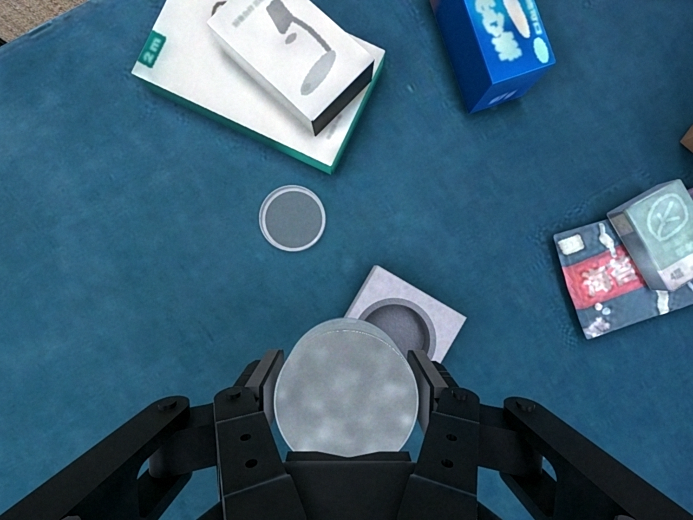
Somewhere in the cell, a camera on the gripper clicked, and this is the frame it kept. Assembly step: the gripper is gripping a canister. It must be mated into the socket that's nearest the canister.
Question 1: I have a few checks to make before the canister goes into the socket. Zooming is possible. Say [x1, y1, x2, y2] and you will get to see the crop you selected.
[200, 210, 490, 500]
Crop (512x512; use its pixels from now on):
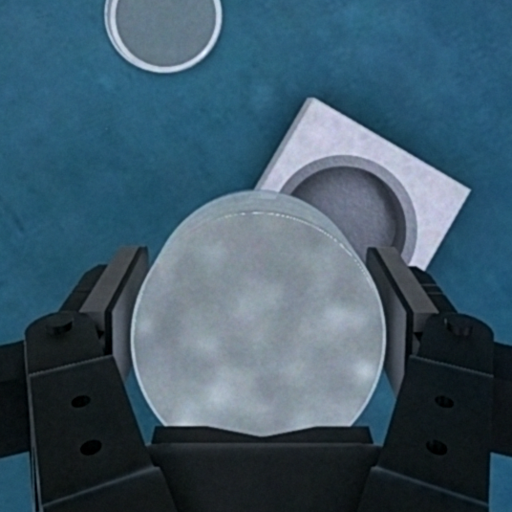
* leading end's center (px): [257, 290]
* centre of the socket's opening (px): [343, 229]
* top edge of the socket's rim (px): [343, 165]
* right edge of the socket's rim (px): [406, 229]
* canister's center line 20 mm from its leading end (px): [258, 319]
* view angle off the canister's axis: 19.4°
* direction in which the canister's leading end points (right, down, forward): [-0.02, 0.02, 1.00]
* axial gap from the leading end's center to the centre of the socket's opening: 97 mm
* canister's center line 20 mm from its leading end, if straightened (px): [256, 319]
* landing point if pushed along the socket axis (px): [257, 215]
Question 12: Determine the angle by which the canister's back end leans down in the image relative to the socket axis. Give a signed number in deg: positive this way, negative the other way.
0.2
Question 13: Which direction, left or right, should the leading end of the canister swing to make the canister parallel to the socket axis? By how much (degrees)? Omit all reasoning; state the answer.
right, 1.0°
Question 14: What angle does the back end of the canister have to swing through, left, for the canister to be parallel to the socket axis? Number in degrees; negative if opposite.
1.0
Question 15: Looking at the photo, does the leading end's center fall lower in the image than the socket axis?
no
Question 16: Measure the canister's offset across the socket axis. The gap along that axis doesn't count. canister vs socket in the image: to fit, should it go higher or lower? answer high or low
low
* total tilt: 1.0°
